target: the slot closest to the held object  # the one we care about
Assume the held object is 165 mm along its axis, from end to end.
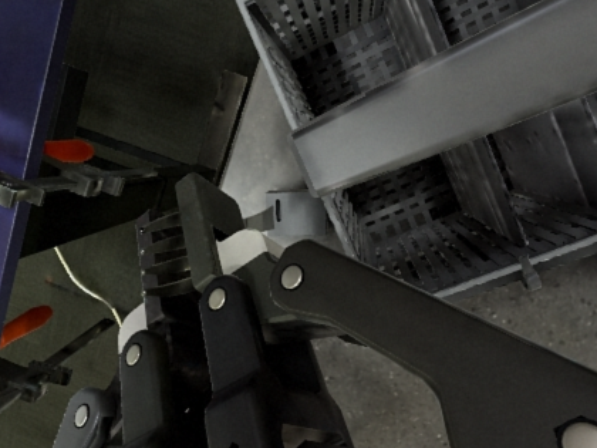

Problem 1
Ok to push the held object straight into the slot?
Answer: Not yet. Tilt the held object's rear end 5° down in the image, pivoting on its leading end. Then guide it straight in.
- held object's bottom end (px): [272, 217]
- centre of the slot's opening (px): [278, 210]
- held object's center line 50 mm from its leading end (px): [255, 222]
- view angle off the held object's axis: 10°
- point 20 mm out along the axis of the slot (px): [273, 214]
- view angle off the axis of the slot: 10°
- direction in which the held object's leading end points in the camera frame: [0.18, -0.06, 0.98]
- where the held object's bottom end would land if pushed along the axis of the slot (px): [278, 211]
